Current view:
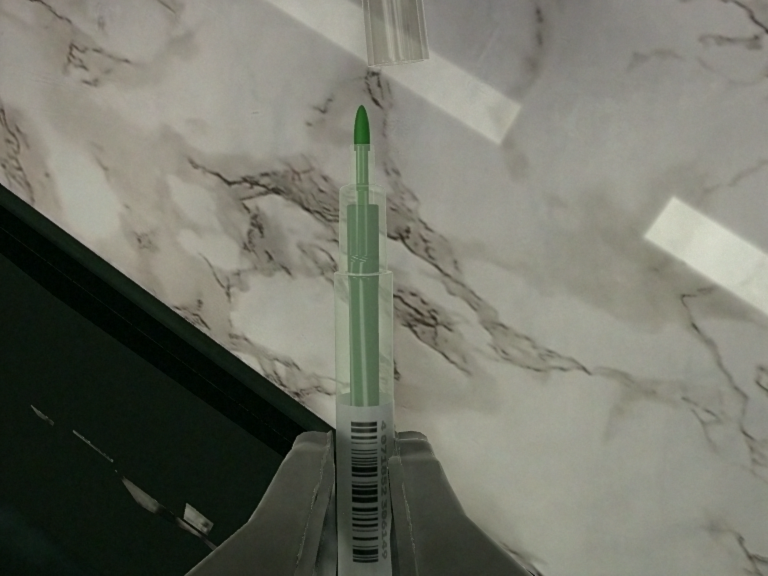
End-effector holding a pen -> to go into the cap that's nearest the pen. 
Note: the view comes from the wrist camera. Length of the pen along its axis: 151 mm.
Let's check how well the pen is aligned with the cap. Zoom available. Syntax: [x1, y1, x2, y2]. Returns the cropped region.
[200, 10, 480, 290]
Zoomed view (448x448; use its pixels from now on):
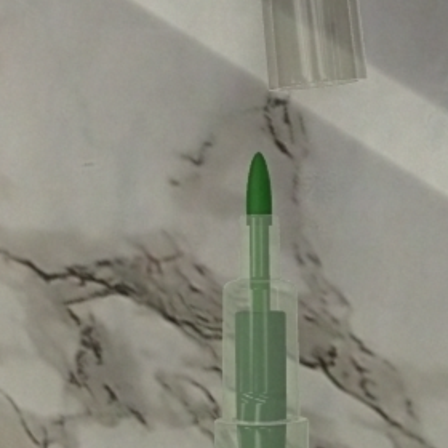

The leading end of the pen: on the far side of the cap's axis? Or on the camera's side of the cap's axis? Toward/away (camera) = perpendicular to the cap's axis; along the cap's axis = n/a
camera's side

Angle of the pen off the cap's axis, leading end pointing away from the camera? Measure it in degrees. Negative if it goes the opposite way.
3

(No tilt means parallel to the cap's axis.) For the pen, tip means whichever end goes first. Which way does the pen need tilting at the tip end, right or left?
Left

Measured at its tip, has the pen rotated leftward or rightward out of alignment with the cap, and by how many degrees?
Rightward, 6°

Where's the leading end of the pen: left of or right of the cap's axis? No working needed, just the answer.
left

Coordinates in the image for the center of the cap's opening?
(318, 85)

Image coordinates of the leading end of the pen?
(258, 151)

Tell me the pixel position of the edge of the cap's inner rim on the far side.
(317, 87)

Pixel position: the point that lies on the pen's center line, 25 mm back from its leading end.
(261, 400)

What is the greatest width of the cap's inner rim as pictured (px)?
81 px

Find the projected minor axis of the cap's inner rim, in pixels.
4 px

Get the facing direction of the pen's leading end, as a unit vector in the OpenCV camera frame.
[-0.01, -0.99, -0.14]

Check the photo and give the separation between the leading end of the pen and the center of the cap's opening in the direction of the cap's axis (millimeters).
6.2 mm

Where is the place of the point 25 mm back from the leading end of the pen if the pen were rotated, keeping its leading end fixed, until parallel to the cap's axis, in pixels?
(287, 397)

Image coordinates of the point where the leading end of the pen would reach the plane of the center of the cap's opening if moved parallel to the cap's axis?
(251, 88)

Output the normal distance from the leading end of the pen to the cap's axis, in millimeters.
11.3 mm
